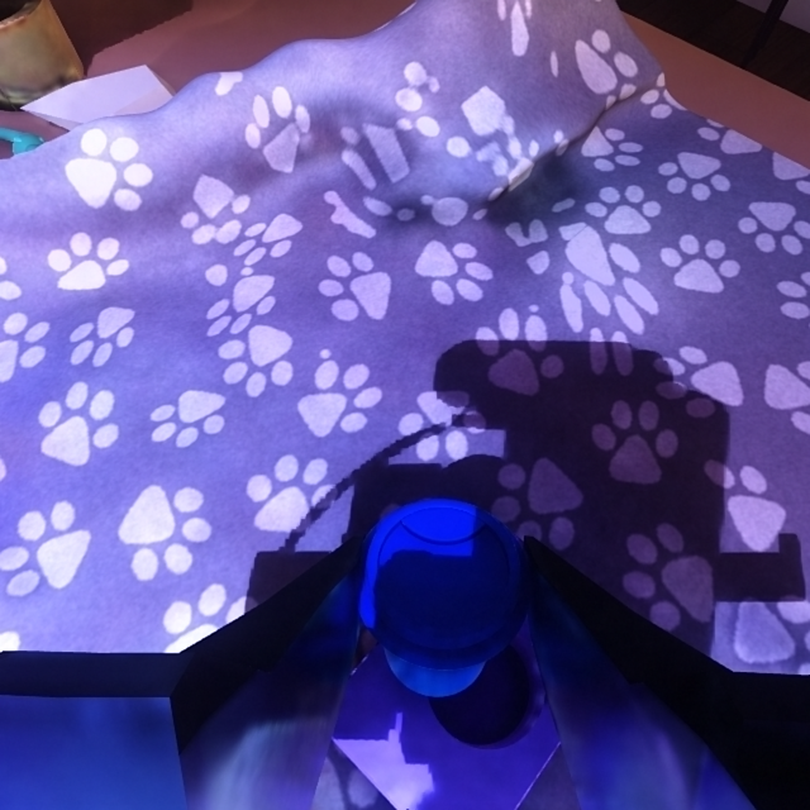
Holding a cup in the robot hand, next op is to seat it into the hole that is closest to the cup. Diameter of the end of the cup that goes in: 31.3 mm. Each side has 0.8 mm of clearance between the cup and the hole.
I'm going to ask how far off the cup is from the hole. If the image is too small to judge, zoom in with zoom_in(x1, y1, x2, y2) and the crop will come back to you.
zoom_in(280, 390, 700, 810)
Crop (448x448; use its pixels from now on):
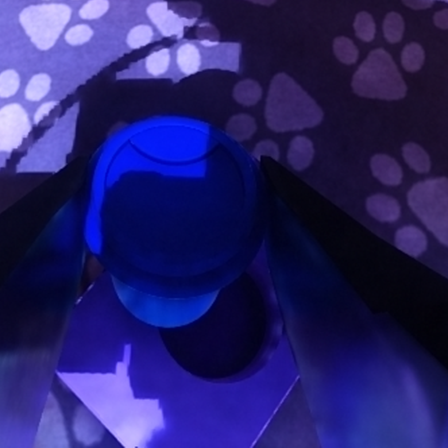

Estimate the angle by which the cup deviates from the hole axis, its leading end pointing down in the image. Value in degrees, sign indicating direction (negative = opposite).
+15

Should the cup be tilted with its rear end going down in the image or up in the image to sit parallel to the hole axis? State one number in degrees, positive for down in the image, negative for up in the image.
+15

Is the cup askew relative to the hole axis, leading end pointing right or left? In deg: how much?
Left, 1°

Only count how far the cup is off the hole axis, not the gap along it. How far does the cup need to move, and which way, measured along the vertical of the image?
8.2 mm toward the bottom

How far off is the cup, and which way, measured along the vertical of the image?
8.2 mm toward the top

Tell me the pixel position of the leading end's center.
(166, 271)

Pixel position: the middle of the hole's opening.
(219, 309)

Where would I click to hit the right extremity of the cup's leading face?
(220, 271)

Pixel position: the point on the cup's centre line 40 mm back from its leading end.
(173, 195)

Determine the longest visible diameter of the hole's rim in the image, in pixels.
141 px

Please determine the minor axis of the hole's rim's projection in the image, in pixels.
126 px

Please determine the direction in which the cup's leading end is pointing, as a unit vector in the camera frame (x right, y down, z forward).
[0.00, 0.68, 0.73]

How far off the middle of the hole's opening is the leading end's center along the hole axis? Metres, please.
Hard to tell from nearly end-on: about 0.0040 to 0.0230 m. A side view would help.

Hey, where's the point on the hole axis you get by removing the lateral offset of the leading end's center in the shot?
(223, 307)
